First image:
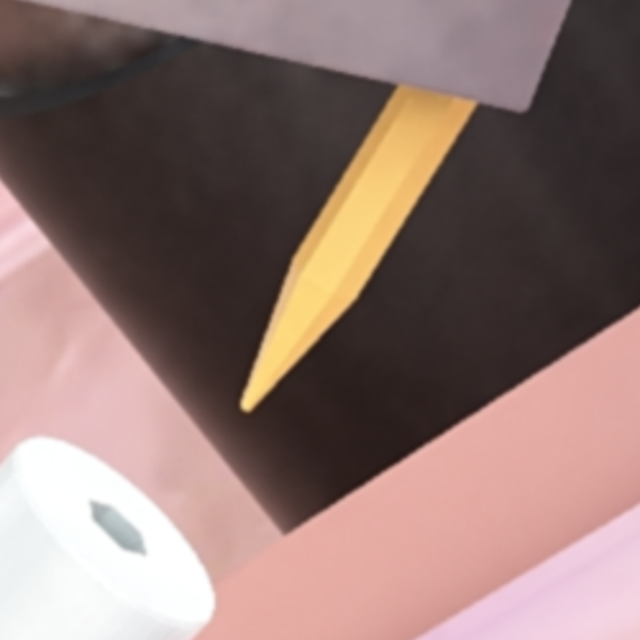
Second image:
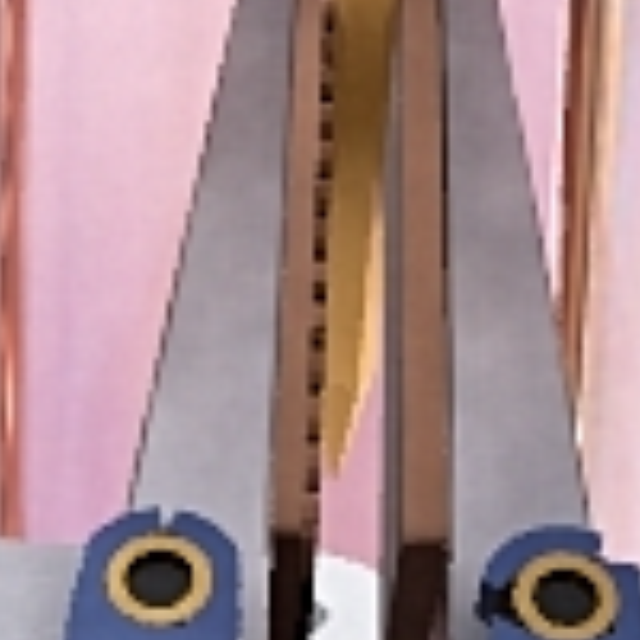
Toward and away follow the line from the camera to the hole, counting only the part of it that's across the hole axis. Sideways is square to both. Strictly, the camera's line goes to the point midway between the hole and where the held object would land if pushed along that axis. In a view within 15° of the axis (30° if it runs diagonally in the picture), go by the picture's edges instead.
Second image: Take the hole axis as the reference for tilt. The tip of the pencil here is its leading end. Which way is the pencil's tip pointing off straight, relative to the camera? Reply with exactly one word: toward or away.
away
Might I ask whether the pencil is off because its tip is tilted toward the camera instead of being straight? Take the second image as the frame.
No
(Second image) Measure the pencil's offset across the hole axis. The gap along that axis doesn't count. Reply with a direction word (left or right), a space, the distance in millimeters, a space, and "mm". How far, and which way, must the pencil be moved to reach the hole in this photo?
left 2.8 mm
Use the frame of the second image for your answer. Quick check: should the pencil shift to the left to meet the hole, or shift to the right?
It should shift to the left.
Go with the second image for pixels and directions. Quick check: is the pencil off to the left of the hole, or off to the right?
It's off to the right.
